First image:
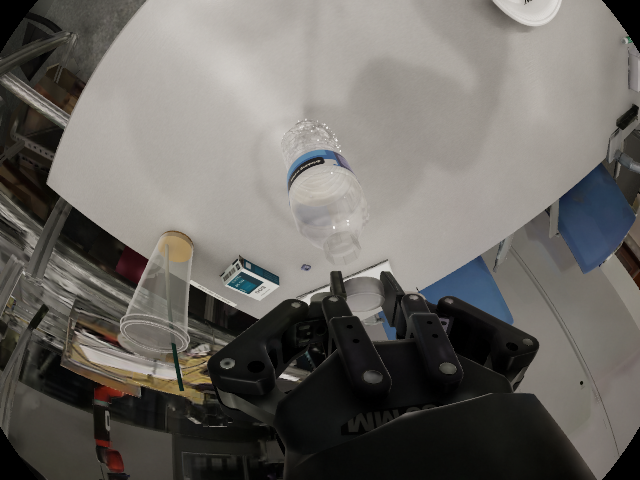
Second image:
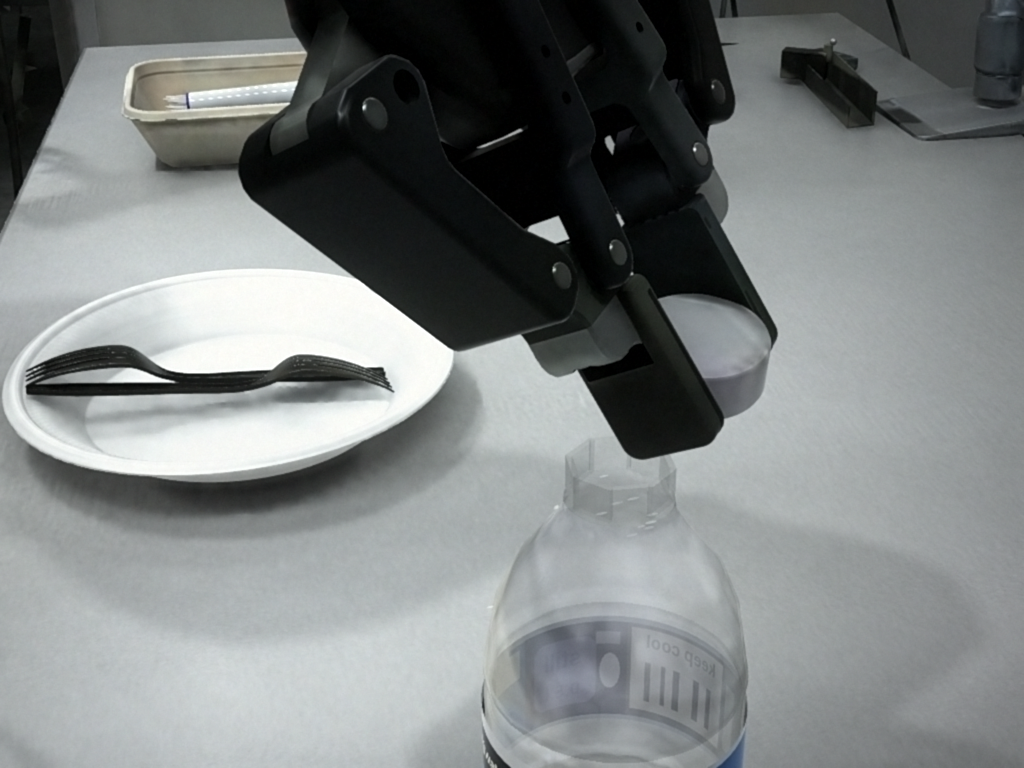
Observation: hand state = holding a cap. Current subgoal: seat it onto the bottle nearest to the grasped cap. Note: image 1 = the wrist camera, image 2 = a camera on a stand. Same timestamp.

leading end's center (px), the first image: (360, 287)
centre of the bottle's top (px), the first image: (343, 254)
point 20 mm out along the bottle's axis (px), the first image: (351, 277)
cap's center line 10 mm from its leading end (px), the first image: (362, 300)
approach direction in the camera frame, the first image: [-0.17, -0.69, 0.71]
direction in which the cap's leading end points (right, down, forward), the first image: [0.00, -0.77, 0.64]
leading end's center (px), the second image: (694, 378)
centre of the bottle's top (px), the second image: (620, 461)
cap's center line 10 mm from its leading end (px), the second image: (698, 340)
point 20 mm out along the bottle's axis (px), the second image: (622, 379)
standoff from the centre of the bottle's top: 19.3 mm
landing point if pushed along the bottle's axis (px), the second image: (690, 457)
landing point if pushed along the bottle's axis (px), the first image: (353, 265)
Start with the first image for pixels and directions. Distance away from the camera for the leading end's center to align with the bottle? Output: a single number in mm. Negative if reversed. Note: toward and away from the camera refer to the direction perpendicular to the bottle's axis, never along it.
-14.8
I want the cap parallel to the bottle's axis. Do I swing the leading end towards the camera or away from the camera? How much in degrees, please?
away, 3.5 degrees
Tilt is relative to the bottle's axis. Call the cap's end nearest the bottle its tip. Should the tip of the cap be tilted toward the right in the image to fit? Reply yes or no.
no
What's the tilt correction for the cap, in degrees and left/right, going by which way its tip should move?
10.9° left
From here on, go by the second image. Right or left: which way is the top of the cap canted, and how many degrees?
Right, 2.7 degrees
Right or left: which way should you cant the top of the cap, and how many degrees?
Left, 2.7 degrees
